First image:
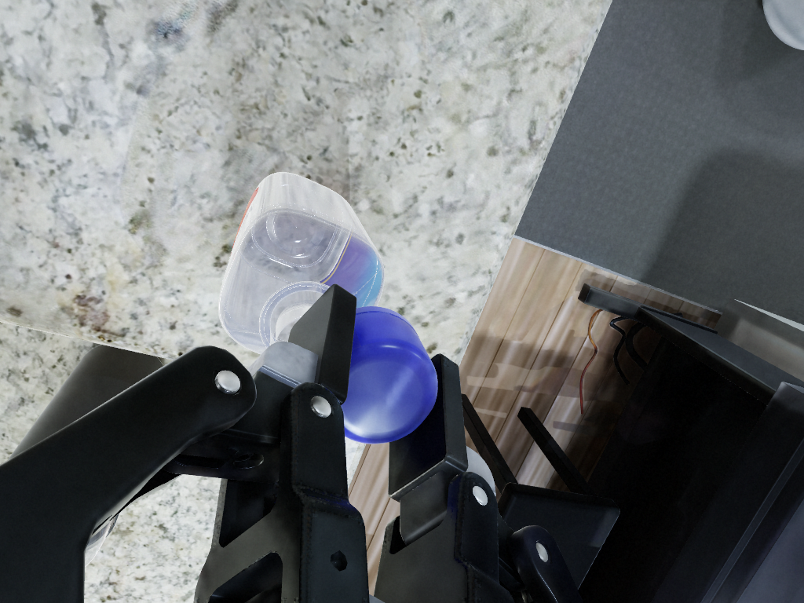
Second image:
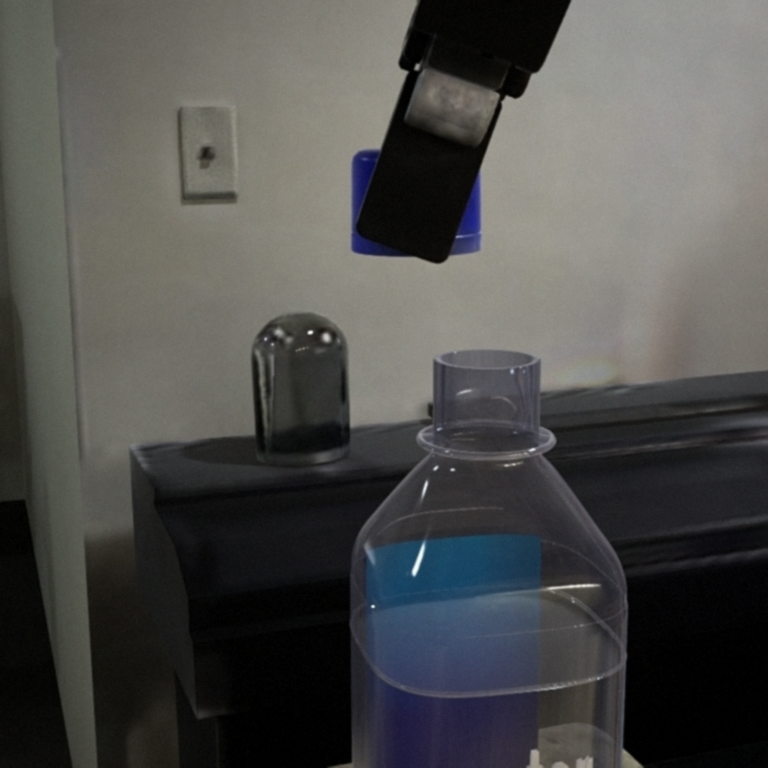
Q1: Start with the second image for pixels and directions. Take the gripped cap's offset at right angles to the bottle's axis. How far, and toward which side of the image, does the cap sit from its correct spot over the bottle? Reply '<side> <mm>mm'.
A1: left 17mm

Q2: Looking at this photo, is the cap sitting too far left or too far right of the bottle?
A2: It's sitting too far left.

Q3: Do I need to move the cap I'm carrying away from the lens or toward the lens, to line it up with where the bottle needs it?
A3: I need to move it toward the lens.

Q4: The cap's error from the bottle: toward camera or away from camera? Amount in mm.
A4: Away from camera, 6 mm.
